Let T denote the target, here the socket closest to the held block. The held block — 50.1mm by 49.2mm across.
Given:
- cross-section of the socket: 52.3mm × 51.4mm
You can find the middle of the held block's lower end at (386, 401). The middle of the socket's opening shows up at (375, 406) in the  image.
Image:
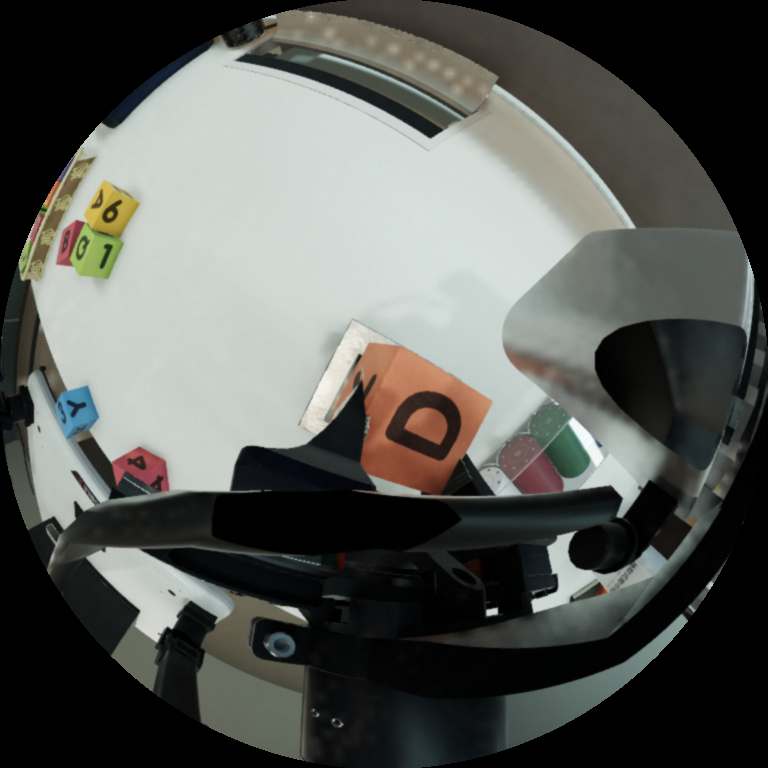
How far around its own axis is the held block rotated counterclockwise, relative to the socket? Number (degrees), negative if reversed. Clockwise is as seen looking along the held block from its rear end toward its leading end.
0.2
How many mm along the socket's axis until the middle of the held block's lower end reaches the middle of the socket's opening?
Hard to tell at this size: roughly 15 to 33 mm. A closer look would settle it.
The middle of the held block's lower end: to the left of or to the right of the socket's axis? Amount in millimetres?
right, 6.8 mm
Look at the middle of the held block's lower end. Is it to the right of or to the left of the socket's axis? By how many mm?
right, 6.8 mm
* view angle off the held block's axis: 21.9°
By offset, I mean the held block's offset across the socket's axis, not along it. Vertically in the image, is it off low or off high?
High
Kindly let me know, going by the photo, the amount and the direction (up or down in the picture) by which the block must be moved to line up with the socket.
Down, 9.0 mm
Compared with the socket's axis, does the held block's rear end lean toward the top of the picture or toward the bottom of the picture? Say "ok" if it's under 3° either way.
ok
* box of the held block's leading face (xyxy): [327, 341, 440, 453]
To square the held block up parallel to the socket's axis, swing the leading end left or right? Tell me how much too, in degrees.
right, 14.6°
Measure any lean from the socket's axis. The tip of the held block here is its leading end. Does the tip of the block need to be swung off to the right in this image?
Yes.
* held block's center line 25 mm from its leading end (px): (401, 413)
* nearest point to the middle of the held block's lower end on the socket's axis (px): (374, 416)
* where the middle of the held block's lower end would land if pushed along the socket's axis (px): (385, 393)
